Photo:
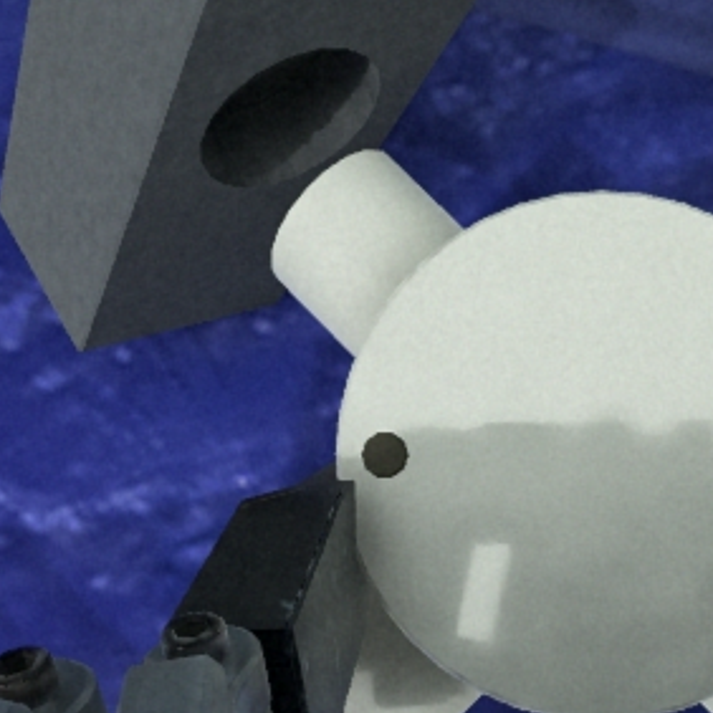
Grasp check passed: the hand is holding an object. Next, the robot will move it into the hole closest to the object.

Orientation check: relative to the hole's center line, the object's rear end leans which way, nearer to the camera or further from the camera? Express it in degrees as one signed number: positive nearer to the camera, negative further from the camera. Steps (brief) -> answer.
If it were straight, the object would be seen about 67° from end-on
It's seen about 67° from end-on
Its rear end leans 67 - 67 = 0°
Final answer: 0
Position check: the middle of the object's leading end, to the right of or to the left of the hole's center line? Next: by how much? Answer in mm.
Left, 2.0 mm
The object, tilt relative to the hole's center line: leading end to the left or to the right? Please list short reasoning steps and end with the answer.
Leading end at (331, 216)
50 mm back along its center line: (565, 449)
If it were straight, that would be at (494, 503)
The difference has a component of 88.3 px to the right
At about 6.67 px/mm, that's 88.3 / 6.67 = 13.2 mm
Its rear end leans asin(13.2 / 50) = 15° that way, so its leading end points to the left
Final answer: Left
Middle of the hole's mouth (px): (292, 123)
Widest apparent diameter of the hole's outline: 198 px
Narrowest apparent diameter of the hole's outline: 108 px
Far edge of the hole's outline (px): (316, 166)
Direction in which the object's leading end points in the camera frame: [-0.71, -0.71, 0.03]
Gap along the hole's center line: 14.9 mm
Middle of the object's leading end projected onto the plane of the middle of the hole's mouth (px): (282, 131)
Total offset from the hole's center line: 2.0 mm
